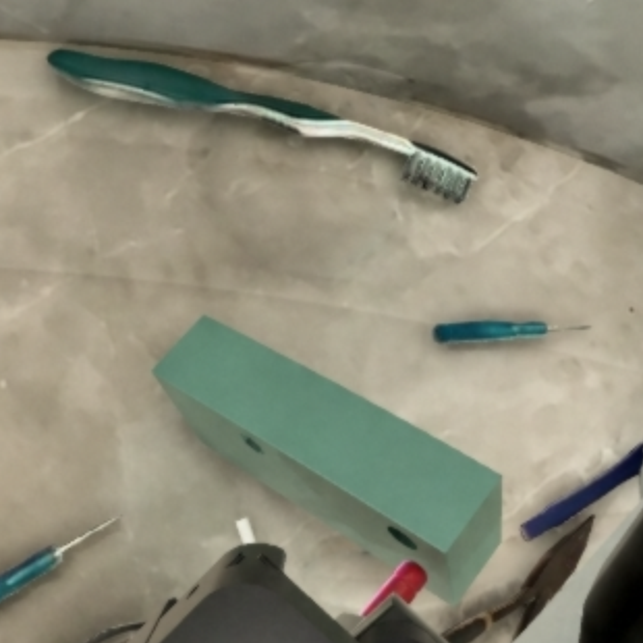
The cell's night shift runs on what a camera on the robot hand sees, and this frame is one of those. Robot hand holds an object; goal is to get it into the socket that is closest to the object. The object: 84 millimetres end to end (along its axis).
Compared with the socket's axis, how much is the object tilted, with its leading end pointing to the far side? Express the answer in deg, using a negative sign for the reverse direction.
-4
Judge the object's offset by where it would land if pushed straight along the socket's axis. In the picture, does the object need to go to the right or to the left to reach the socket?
It needs to go to the left.
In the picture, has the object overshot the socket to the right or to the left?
It has overshot to the right.
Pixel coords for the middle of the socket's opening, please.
(402, 538)
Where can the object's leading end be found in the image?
(420, 565)
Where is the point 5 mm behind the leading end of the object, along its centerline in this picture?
(407, 580)
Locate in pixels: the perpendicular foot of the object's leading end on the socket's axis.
(394, 548)
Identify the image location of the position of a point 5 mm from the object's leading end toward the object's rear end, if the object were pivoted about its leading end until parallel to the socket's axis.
(408, 580)
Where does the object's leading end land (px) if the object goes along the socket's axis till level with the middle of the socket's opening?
(428, 555)
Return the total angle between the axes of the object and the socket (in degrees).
5
